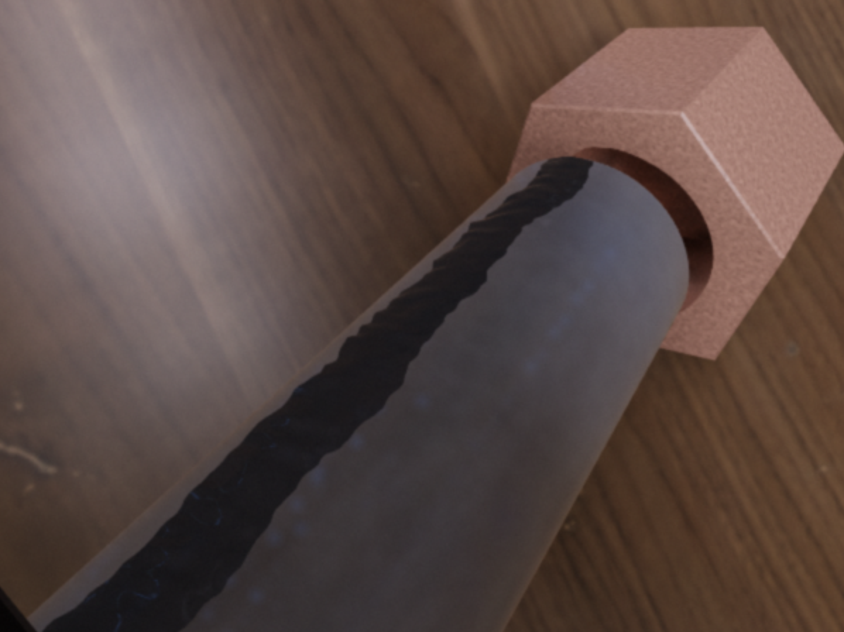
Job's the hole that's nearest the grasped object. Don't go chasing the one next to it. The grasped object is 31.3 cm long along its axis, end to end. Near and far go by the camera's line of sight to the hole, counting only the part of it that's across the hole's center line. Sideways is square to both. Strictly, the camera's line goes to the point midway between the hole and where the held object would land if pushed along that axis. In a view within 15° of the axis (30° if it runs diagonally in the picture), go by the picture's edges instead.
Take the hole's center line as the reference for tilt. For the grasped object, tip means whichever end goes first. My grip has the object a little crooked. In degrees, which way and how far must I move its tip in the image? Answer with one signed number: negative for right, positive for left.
-2°
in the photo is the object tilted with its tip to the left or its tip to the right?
left
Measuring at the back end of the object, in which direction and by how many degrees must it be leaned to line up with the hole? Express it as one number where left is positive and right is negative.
+2°
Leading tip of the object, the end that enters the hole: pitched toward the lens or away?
Away
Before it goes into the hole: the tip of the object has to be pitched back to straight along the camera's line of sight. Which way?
Toward the lens
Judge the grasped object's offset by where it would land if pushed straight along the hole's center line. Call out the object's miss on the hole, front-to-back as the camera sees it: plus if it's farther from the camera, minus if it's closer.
-15 mm
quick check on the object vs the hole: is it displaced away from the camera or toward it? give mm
toward the camera, 15 mm
